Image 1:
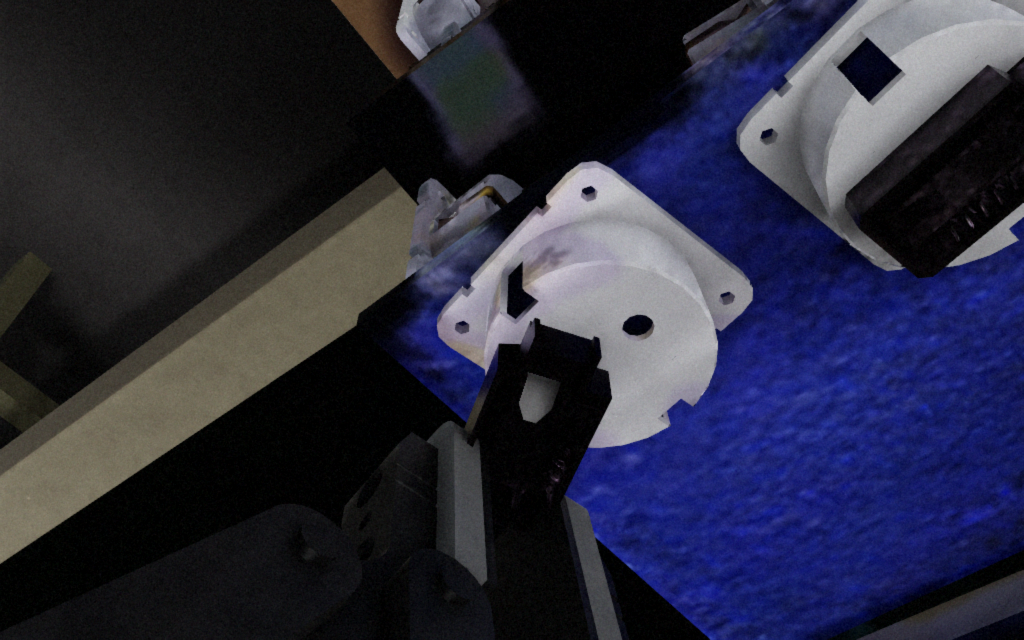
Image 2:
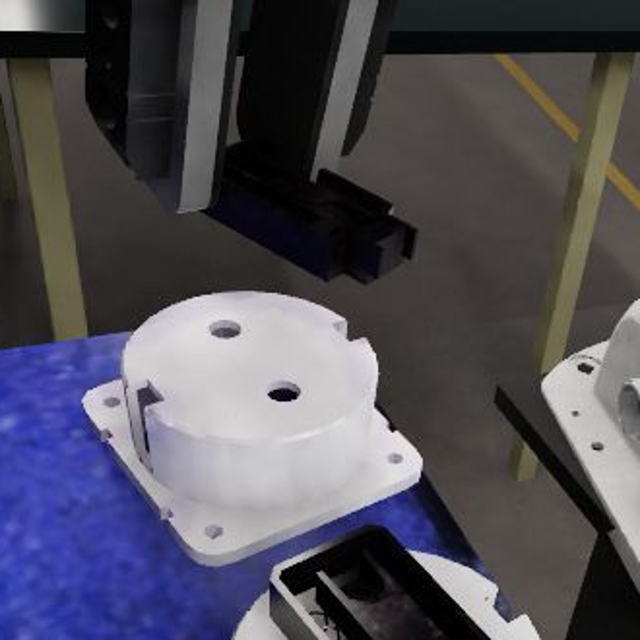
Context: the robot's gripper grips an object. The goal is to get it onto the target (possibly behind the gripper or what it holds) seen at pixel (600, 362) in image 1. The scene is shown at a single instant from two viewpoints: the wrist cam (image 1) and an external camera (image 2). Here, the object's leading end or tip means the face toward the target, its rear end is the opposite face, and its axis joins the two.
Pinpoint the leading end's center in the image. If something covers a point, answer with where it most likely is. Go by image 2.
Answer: [300, 230]
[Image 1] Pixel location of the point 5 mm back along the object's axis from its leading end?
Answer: [527, 435]
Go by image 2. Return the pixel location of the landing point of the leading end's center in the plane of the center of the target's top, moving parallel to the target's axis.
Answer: [298, 321]
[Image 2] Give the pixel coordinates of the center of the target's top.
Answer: [253, 359]
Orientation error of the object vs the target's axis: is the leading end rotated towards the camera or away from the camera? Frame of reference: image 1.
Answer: away
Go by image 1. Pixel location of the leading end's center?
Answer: [527, 416]
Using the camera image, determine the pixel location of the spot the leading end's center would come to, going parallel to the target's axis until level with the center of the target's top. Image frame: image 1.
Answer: [525, 349]
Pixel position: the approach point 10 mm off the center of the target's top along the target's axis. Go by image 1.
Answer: [606, 398]
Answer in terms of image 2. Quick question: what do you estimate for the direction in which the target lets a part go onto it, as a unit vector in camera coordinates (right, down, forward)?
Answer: [-0.17, 0.72, 0.67]
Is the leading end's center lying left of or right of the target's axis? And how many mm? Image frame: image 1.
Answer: left, 13.1 mm
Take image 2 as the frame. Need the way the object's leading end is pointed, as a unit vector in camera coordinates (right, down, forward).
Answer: [-0.25, 0.72, 0.65]
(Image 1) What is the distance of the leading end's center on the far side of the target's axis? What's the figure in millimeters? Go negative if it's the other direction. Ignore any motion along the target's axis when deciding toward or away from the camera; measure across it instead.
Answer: -4.4
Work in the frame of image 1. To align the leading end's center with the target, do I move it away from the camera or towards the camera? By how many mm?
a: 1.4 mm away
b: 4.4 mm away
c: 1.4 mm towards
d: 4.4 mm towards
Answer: b
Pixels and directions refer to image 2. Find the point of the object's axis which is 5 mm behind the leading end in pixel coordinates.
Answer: [303, 203]
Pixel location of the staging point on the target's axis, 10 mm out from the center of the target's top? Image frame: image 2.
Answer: [252, 309]
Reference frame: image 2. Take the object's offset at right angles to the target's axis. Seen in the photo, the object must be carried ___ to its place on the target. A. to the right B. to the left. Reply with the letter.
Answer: B
